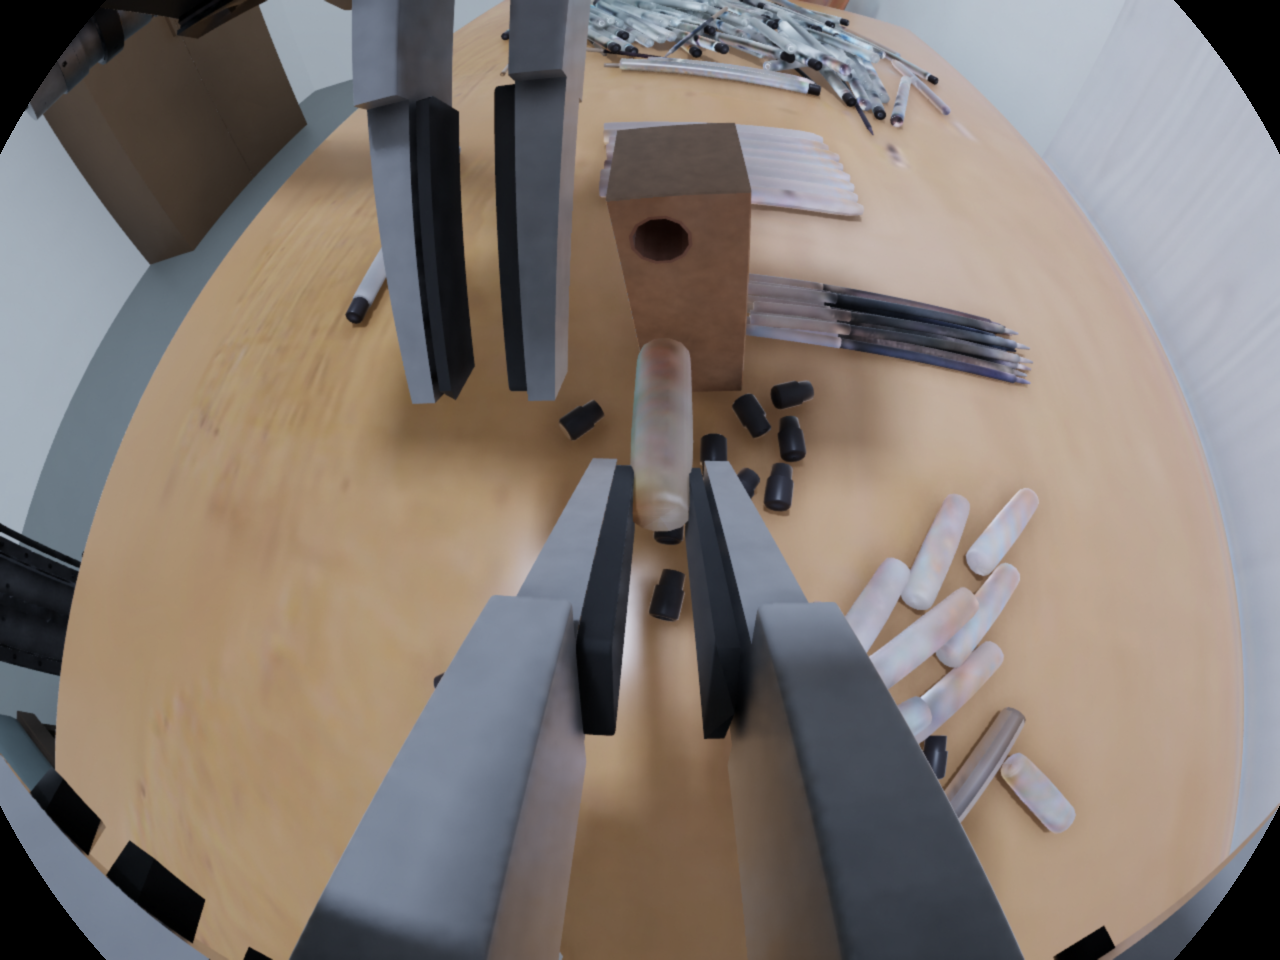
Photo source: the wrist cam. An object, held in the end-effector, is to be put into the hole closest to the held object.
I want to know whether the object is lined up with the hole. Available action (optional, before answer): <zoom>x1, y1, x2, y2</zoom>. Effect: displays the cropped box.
<zoom>490, 130, 900, 540</zoom>
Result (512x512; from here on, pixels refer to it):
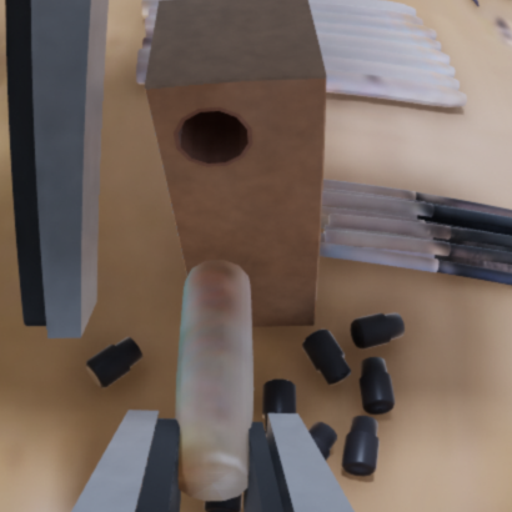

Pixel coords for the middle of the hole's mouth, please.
(213, 138)

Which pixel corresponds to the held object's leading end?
(217, 280)

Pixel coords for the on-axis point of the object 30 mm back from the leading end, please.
(213, 430)

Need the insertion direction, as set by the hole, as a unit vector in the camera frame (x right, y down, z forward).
[0.04, -0.92, 0.40]

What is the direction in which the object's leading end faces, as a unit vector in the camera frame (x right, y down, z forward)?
[0.05, -0.81, 0.58]

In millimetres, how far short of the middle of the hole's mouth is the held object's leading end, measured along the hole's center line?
26.1 mm

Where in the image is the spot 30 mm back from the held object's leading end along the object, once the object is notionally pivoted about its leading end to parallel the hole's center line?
(214, 453)

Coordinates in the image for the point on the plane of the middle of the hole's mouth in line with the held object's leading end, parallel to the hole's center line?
(219, 173)

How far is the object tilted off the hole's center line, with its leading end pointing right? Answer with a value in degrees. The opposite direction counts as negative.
0

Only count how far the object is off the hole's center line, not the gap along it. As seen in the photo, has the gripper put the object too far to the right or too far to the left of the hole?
It has put it too far to the right.

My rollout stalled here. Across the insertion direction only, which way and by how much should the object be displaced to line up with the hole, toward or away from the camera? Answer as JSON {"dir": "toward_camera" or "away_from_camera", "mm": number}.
{"dir": "toward_camera", "mm": 8.6}

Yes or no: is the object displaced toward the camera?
No

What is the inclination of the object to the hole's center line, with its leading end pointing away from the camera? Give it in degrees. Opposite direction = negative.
12
